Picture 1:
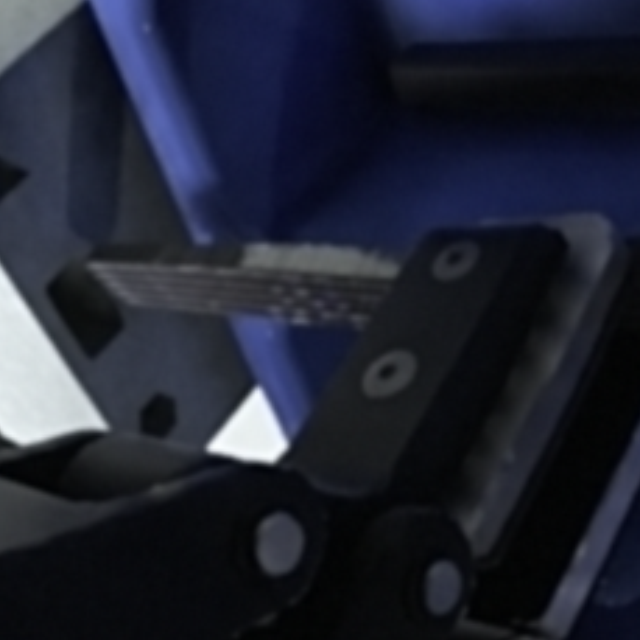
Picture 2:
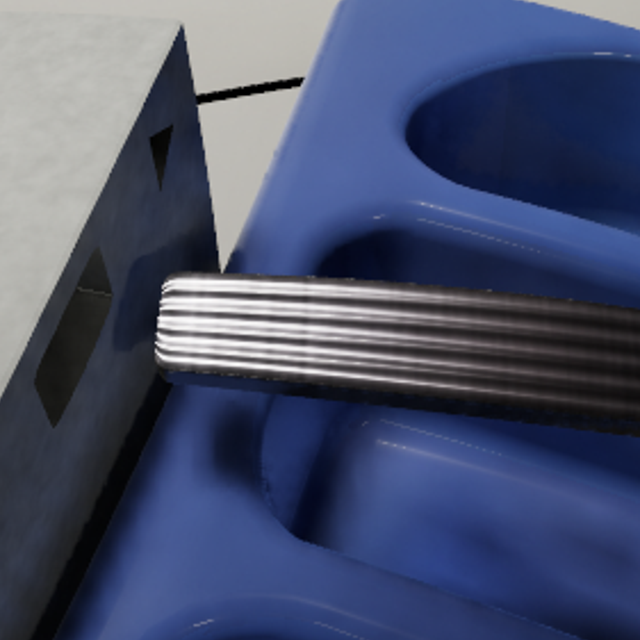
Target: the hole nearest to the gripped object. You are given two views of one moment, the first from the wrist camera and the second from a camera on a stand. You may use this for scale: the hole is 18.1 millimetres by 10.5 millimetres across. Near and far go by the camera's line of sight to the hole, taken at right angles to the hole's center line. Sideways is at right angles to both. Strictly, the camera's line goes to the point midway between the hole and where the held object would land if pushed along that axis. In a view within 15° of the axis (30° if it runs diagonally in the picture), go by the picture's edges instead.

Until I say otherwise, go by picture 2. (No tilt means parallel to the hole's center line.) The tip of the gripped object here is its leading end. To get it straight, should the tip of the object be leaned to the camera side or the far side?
Lean it 4° to the far side.
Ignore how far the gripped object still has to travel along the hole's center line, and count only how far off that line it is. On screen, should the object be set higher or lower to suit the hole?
lower
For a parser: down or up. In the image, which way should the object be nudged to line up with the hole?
down
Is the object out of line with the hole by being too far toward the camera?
No
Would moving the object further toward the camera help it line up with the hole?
Yes
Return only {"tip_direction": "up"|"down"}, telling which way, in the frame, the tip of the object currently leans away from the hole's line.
{"tip_direction": "down"}
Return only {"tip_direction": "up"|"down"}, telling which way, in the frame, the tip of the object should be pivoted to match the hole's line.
{"tip_direction": "up"}
